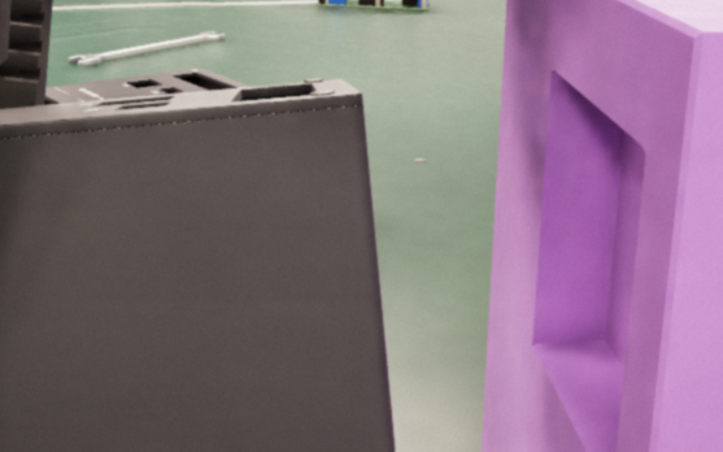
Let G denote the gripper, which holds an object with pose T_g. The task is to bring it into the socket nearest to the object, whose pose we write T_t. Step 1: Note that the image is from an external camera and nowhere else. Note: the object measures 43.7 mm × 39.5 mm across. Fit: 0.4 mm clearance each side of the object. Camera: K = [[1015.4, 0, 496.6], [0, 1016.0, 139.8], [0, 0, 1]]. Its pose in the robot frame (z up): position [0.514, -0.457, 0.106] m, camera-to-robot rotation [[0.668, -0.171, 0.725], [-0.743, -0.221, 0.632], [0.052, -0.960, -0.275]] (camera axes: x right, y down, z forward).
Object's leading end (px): (368, 243)
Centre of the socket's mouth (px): (578, 264)
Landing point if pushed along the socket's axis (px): (560, 237)
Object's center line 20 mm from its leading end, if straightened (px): (215, 247)
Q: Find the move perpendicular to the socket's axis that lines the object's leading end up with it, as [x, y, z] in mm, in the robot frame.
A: [-5.4, -7.4, -0.2]
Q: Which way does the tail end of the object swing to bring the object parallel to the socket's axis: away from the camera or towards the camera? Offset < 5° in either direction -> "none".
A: none
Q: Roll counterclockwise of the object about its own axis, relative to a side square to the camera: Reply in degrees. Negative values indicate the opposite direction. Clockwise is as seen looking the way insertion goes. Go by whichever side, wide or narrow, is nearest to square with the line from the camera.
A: -12
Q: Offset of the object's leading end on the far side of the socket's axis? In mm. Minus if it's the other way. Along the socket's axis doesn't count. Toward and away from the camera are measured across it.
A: 8.4
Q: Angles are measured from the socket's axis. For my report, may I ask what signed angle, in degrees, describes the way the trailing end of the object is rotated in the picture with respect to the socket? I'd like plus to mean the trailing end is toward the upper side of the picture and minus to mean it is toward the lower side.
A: -5°
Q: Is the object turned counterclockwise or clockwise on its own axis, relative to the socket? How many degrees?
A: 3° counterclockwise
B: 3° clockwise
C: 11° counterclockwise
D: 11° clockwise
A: C
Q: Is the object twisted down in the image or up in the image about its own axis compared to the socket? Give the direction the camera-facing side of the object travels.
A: Up
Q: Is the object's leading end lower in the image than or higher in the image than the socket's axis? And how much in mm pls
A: 3.7 mm higher
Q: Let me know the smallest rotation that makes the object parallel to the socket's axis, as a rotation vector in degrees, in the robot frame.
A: [3, 4, -1]
